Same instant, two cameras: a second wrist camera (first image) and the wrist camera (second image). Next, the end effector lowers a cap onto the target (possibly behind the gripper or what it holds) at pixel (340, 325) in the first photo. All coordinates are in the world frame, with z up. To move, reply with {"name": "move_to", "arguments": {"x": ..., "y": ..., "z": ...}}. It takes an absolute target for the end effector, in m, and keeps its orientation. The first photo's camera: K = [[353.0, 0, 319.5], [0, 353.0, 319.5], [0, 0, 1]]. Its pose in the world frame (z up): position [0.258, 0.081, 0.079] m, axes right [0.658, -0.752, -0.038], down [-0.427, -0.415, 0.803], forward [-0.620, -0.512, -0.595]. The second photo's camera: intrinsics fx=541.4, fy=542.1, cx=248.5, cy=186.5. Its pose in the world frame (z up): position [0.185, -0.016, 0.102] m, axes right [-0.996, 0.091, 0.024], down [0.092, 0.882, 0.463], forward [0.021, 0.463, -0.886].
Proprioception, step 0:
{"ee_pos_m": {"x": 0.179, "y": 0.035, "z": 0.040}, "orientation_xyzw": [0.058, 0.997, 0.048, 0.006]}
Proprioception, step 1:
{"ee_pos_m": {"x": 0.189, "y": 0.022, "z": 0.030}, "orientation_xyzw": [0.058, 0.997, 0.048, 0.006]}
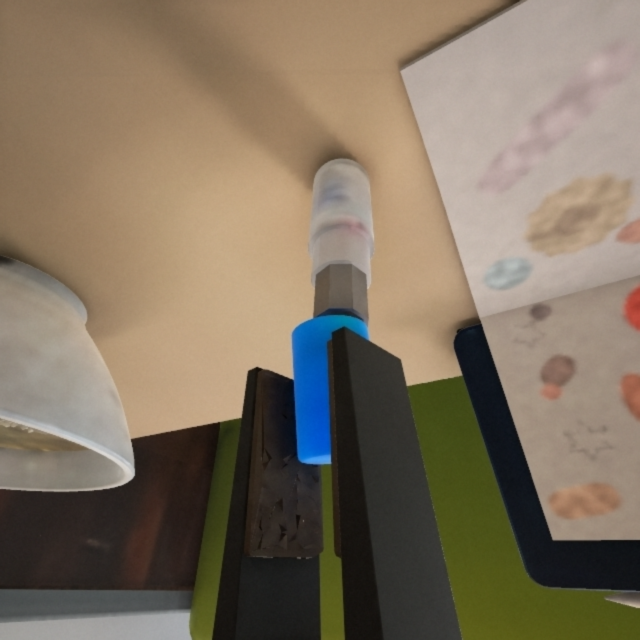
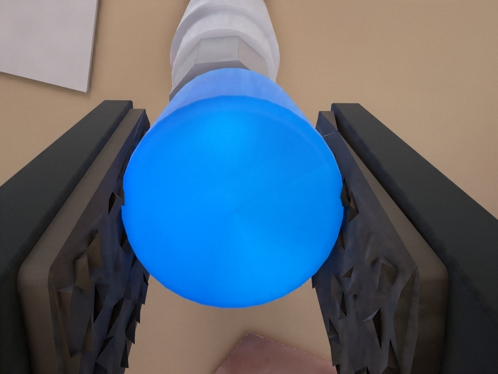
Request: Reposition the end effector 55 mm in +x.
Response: {"name": "move_to", "arguments": {"x": 0.244, "y": 0.022, "z": 0.030}}
